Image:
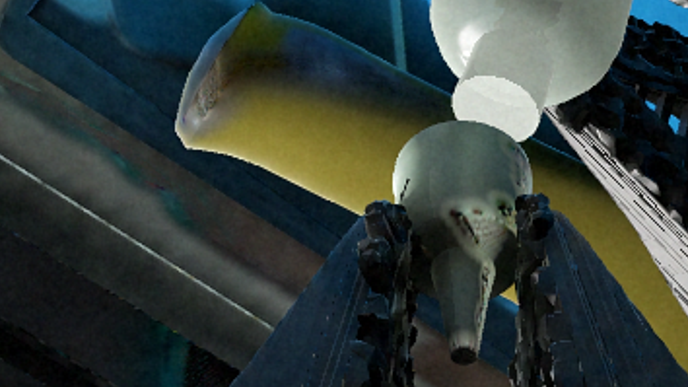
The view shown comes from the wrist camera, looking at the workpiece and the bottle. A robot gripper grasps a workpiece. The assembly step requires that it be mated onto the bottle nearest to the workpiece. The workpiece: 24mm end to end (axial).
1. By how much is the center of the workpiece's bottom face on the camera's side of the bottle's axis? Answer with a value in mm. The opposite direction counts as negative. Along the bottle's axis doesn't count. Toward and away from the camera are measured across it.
+3
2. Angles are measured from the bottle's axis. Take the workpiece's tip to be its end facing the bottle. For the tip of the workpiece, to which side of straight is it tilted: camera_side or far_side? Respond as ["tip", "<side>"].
["tip", "far_side"]
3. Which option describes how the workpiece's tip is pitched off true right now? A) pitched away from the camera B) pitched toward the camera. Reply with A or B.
A
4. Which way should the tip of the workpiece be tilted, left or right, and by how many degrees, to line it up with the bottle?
Right, 13 degrees
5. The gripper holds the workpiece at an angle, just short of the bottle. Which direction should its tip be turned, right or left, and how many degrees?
Right, 13 degrees
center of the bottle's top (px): (495, 110)
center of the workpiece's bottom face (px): (462, 176)
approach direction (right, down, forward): [0.27, -0.57, 0.78]
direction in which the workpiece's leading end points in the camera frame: [0.00, -0.48, 0.88]
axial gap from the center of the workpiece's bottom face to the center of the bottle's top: 14 mm
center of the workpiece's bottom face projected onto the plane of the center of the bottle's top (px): (495, 90)
